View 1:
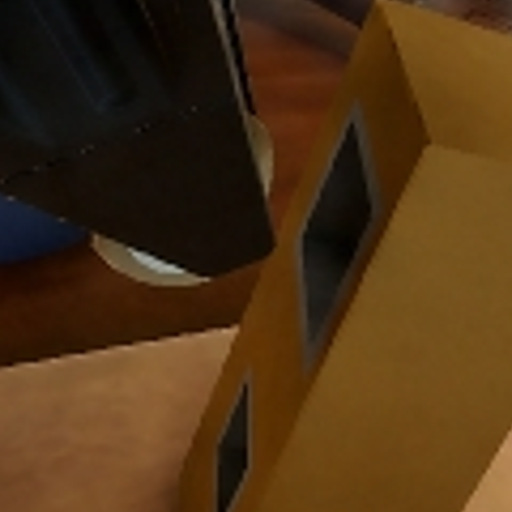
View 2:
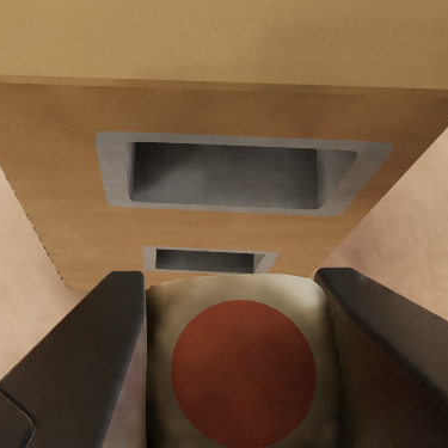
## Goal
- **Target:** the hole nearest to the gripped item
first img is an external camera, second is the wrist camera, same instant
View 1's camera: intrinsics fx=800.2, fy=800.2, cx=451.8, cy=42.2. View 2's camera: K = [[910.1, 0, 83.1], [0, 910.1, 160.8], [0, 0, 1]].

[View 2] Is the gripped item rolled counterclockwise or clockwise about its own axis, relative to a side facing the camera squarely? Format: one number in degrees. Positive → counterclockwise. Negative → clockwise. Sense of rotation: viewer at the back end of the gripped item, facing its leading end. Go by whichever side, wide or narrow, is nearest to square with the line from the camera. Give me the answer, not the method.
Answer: -5

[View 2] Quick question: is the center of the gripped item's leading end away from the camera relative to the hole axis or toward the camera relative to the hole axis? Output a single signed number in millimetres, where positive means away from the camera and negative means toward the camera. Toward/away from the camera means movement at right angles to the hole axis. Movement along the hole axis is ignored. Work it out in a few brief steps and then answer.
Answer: View 2: leading end at (227, 286), hole at (231, 179)
View 1: leading end at (252, 194), hole at (332, 227)
Let g be the gap along the axis, d the offset away from view 2's camera, and s the offset to the right in view 2
s ≈ -0.3 mm
In view 2 it looks 12.7 mm out along the axis: 0.96 g + 0.28 d = 12.7
In view 1 it looks -2.5 mm across the axis (down is positive): 0.85 d + 0.53 s = -2.5
Solving: g = 14.0 mm, d = -2.8 mm
Answer: -2.8

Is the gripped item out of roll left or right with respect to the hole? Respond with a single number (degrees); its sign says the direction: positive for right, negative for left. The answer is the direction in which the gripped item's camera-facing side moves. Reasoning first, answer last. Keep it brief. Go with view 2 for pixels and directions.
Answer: Across its leading end, its midline runs from (139, 290) to (316, 283)
Matched to the hole, that would run from (139, 290) to (316, 283)
So it's rolled about 0°
Answer: 0

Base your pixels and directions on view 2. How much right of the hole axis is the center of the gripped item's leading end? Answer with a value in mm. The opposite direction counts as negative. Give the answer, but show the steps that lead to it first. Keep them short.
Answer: Leading end at (227, 286), hole at (231, 179)
Gap along the axis ≈ 14.1 mm
Pushed straight in, it lands at (229, 172)
Its miss has a component of 2.2 px left
Scale that way ≈ 8.16 px/mm
Offset = 2.2 / 8.16 = 0.3 mm
Answer: -0.3
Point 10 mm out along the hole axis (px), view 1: (272, 215)
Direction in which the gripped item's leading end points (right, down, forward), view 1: [0.87, 0.22, 0.44]
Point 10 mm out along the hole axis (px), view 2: (230, 257)
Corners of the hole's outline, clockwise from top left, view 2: (123, 141), (362, 150), (320, 210), (129, 201)
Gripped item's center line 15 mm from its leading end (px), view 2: (237, 418)
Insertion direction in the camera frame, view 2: [0.07, -0.95, 0.29]
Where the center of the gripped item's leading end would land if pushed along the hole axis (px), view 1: (338, 212)

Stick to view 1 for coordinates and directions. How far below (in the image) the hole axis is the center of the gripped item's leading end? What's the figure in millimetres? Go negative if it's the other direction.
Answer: -2.5

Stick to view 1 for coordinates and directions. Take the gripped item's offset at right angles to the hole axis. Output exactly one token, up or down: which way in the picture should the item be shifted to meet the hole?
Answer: down
